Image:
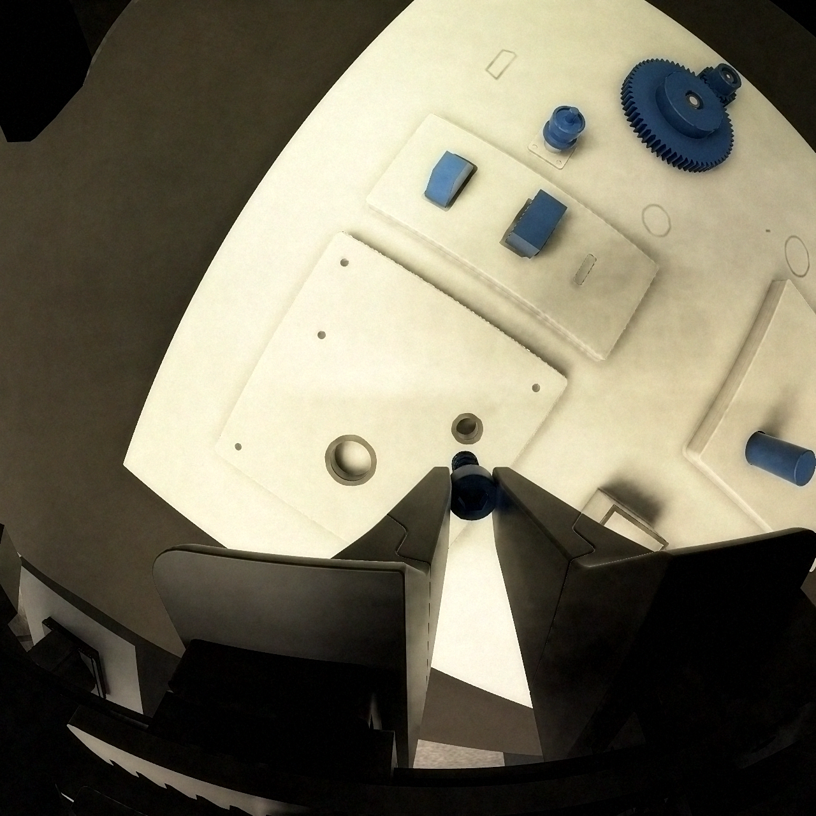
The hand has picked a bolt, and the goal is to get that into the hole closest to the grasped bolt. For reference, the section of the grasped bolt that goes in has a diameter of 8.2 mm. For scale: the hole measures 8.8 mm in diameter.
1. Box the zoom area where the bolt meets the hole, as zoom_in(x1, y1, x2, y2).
zoom_in(380, 390, 510, 520)
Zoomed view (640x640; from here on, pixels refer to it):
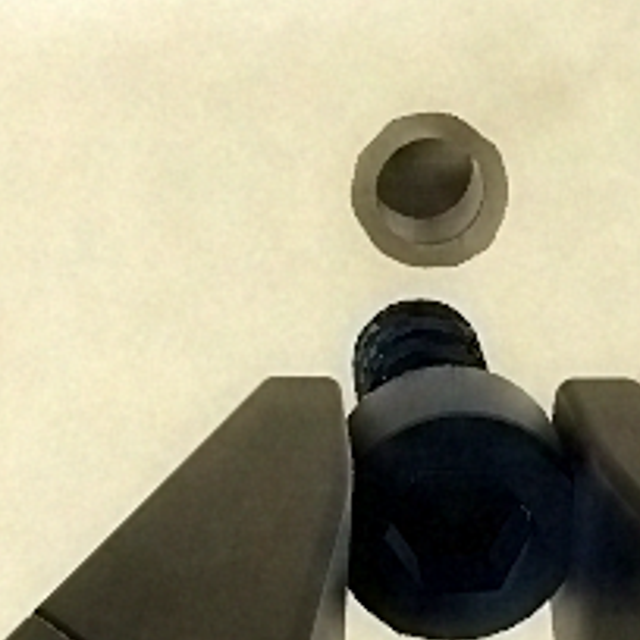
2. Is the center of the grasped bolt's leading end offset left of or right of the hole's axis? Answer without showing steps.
left
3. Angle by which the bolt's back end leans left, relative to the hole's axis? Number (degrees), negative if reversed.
-1
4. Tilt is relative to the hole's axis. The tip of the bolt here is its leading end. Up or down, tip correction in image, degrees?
Down 2°
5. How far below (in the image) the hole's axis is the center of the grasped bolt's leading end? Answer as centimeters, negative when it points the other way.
+0.30
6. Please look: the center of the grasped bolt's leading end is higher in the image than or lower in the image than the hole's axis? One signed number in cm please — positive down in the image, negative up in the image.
+0.30
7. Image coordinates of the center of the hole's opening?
(430, 191)
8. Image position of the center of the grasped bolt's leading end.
(415, 357)
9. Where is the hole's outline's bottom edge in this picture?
(428, 245)
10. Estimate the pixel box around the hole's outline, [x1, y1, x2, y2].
[375, 138, 484, 245]
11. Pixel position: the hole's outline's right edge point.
(484, 192)
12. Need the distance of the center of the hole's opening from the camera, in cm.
16.6 cm
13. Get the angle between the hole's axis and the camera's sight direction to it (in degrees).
13°
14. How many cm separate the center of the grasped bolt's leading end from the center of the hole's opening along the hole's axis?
Can't tell exactly from nearly end-on: probably 3.10 to 4.90 cm. A look from the side would settle it.
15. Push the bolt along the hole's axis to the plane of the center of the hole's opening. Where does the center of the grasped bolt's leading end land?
(384, 227)
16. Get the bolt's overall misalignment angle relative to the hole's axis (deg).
2°
